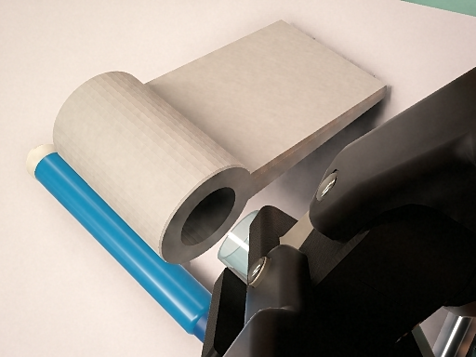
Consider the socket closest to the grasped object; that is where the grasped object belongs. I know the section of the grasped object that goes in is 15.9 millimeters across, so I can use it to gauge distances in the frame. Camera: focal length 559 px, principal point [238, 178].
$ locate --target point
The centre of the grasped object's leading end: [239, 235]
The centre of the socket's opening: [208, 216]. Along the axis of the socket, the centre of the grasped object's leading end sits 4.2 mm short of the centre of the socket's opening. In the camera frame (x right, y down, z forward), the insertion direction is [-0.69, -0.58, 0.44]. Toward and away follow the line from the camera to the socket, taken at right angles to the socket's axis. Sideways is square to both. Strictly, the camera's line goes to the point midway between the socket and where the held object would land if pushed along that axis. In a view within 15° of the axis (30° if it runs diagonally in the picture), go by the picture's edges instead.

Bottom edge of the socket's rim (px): [184, 244]
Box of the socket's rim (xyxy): [180, 187, 235, 245]
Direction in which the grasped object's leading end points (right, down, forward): [-0.73, -0.59, 0.34]
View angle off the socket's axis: 64°
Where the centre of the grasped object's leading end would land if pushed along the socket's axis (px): [227, 224]
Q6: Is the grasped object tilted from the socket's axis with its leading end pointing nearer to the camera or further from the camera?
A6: Nearer
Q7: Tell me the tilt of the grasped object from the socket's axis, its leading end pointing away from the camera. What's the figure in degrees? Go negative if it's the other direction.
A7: -6
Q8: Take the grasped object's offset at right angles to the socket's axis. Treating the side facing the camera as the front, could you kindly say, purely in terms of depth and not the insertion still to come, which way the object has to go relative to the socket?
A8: Toward the front
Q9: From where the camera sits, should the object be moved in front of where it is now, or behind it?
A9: in front
